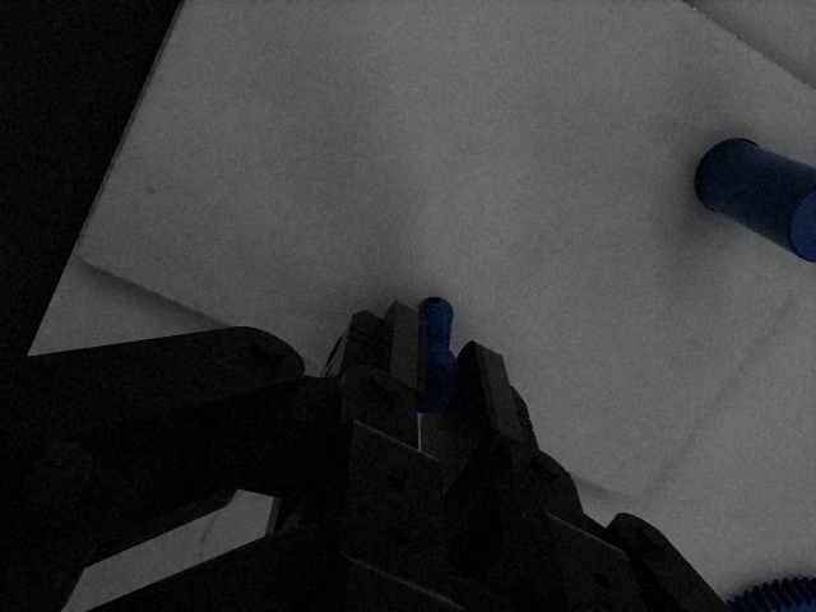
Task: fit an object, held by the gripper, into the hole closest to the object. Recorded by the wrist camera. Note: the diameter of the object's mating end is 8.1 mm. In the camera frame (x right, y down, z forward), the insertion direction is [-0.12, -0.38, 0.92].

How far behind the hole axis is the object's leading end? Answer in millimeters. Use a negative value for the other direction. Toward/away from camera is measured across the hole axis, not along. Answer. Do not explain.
0.0

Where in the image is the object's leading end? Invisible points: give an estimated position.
[434, 318]

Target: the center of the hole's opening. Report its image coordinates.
[433, 315]

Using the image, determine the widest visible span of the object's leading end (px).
36

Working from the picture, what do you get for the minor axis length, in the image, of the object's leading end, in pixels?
31

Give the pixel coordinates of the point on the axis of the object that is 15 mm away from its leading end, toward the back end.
[429, 352]

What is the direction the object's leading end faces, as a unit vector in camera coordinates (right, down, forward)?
[0.10, -0.46, 0.88]

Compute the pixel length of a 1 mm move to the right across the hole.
4.4

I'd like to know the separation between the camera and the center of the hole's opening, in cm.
18.0 cm

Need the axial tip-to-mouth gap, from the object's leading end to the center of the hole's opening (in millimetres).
1.6

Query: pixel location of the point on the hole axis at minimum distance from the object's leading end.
[434, 318]

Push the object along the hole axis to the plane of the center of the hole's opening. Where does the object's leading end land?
[433, 315]

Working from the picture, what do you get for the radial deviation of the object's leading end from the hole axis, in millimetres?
0.0
